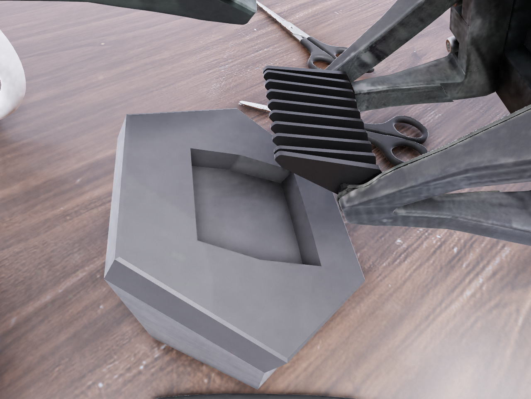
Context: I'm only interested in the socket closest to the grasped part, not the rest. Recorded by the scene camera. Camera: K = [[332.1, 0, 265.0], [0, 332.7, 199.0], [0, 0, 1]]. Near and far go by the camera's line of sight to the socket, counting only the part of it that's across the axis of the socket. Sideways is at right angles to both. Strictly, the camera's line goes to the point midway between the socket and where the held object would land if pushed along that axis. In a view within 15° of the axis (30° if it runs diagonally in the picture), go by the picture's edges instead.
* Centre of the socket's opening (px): x=256, y=203
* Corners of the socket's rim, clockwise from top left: x=189, y=139, x=293, y=170, x=322, y=266, x=198, y=253
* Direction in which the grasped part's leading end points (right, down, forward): [-0.65, 0.46, 0.60]
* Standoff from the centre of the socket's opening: 37.4 mm
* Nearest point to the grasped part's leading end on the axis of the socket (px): x=310, y=145
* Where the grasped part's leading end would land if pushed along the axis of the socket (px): x=264, y=201
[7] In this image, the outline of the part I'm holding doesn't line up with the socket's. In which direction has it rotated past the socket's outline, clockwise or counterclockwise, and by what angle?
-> Clockwise, 2.7°.
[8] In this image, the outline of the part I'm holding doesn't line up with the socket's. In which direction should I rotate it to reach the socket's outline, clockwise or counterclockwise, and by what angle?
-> Counterclockwise, 2.7°.
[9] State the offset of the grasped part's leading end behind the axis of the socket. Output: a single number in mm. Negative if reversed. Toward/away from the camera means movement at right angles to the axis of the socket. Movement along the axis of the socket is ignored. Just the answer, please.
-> 4.4
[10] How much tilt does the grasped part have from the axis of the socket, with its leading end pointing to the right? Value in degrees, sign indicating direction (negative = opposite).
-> -8.9
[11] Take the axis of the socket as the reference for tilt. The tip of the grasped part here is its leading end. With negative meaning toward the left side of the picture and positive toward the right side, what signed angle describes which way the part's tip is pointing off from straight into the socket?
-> -8.9°
